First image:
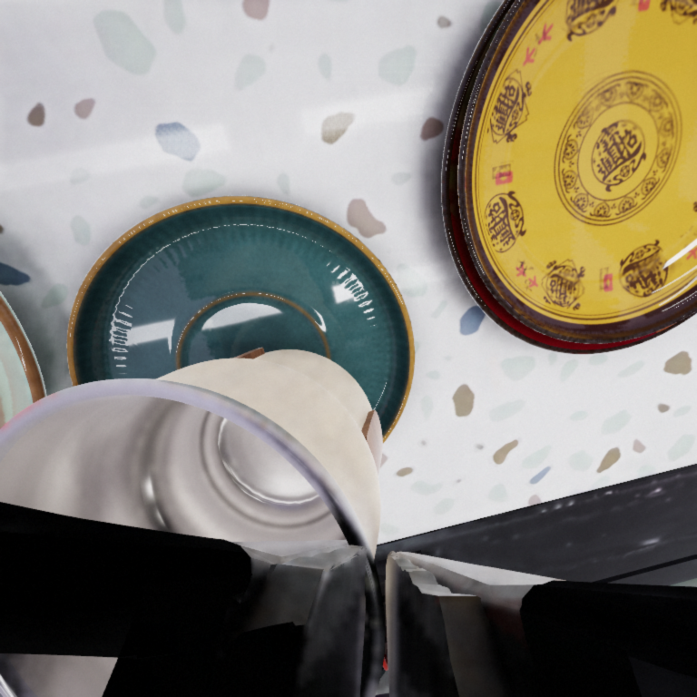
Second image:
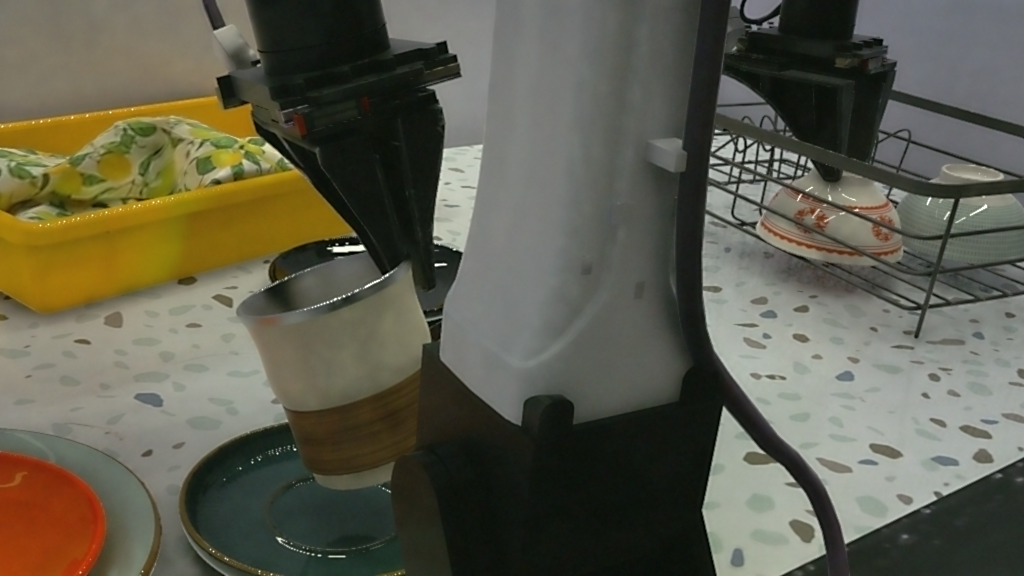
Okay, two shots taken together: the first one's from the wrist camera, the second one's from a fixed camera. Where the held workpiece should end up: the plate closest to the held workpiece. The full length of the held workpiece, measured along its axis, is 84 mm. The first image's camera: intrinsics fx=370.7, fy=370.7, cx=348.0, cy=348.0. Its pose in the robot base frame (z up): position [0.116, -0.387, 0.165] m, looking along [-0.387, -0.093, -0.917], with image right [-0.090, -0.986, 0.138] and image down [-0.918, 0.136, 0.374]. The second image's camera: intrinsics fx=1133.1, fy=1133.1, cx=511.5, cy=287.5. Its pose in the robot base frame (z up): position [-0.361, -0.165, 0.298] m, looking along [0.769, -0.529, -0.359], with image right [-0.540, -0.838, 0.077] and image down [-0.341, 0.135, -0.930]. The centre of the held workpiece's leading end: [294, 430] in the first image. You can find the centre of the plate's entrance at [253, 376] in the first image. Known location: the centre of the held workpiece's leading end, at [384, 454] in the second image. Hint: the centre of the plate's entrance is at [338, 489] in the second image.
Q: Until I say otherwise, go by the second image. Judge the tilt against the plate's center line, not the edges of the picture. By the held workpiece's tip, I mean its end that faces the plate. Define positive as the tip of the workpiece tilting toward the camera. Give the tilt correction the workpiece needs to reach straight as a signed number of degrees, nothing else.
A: -8

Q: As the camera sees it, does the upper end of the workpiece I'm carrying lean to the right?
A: No

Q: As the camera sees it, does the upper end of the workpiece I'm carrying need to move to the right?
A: Yes

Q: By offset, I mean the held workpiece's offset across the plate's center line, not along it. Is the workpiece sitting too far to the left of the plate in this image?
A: No

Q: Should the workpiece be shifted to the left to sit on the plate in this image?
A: Yes

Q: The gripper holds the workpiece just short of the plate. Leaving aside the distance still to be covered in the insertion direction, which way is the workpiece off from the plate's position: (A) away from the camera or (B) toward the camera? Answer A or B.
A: B
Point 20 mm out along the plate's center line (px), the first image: [248, 399]
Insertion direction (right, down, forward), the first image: [-0.14, -0.37, 0.92]
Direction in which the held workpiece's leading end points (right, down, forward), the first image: [0.14, -0.14, 0.98]
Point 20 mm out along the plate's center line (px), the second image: [339, 451]
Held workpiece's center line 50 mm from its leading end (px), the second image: [348, 353]
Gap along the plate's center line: 22.4 mm
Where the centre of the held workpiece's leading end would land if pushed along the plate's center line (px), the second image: [382, 497]
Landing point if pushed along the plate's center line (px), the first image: [293, 401]

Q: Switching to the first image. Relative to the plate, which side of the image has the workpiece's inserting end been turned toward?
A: Right

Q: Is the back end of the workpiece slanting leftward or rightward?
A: It slants leftward.
